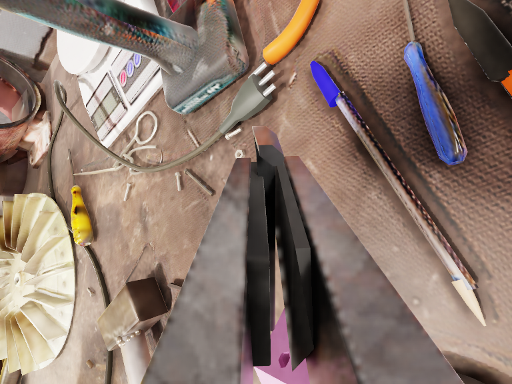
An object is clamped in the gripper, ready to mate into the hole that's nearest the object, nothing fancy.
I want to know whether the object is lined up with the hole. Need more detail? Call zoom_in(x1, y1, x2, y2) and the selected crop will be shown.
zoom_in(220, 244, 360, 384)
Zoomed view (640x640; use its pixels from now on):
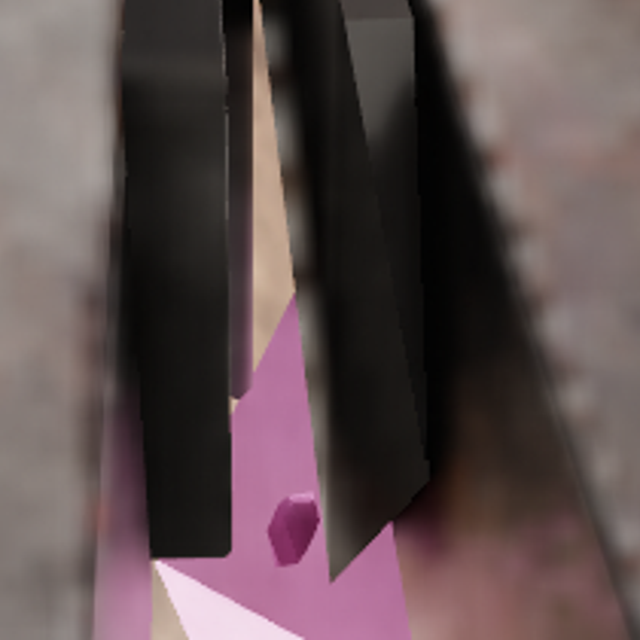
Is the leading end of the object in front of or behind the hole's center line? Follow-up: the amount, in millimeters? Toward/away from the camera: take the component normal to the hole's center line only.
0.7 mm behind
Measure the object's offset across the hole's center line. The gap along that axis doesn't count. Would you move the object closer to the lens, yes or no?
Yes
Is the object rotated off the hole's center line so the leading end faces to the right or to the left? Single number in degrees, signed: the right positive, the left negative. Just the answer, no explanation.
-10
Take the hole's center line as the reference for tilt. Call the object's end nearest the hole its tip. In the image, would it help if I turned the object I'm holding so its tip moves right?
Yes
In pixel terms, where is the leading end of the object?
(243, 390)
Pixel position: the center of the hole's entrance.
(292, 527)
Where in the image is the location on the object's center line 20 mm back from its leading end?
(233, 198)
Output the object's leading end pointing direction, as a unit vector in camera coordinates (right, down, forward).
[0.06, 0.88, 0.47]
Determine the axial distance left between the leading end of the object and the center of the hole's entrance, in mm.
17.6
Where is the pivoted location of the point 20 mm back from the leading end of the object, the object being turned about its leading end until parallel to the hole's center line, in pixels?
(182, 208)
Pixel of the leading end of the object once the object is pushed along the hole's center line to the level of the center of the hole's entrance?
(287, 520)
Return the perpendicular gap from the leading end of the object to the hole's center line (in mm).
0.7
